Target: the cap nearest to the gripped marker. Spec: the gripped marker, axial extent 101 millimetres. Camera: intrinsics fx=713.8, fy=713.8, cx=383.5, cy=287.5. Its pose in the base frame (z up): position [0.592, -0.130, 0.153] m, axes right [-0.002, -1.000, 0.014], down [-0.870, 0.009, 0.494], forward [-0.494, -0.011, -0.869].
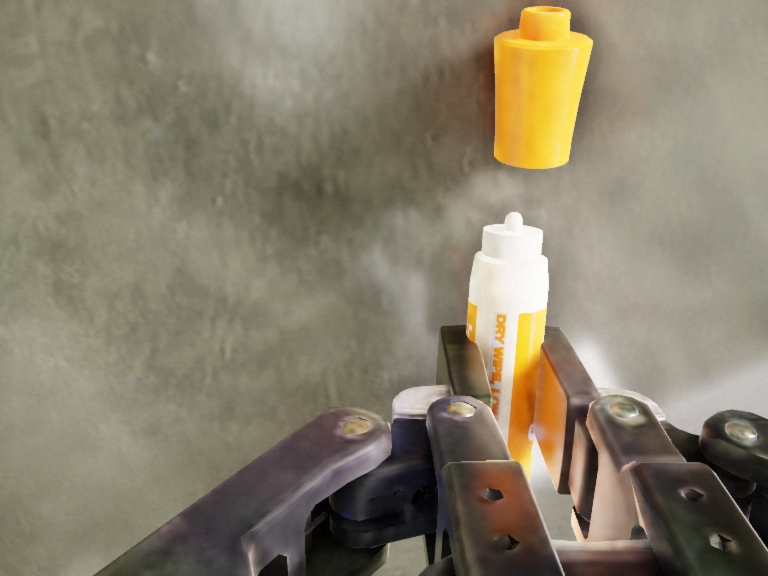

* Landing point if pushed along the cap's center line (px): (519,160)

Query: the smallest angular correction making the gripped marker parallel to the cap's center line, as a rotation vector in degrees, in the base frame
[0, -13, 2]

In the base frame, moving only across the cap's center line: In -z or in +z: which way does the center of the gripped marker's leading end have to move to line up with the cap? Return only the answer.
-z

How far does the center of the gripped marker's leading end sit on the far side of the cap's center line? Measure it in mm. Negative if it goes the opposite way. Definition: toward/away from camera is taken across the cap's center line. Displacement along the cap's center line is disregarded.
-3.3

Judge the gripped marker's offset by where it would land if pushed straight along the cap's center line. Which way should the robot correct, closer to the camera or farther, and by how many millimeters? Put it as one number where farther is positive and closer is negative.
+3.3 mm

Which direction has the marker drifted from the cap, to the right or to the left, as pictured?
It has drifted to the left.

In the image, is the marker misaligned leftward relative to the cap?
Yes
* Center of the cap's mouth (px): (531,156)

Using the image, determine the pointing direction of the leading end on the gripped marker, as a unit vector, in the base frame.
[0.97, -0.03, -0.22]

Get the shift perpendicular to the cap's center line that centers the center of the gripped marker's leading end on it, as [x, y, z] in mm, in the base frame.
[0.0, -2.9, -2.8]
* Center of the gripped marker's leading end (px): (514,211)
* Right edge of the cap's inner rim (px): (565,158)

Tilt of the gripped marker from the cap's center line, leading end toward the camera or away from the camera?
Away

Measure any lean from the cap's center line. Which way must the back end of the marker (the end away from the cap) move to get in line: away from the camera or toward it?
Away from the camera

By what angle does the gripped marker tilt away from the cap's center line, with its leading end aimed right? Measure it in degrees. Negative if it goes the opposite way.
-1
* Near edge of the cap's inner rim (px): (530,167)
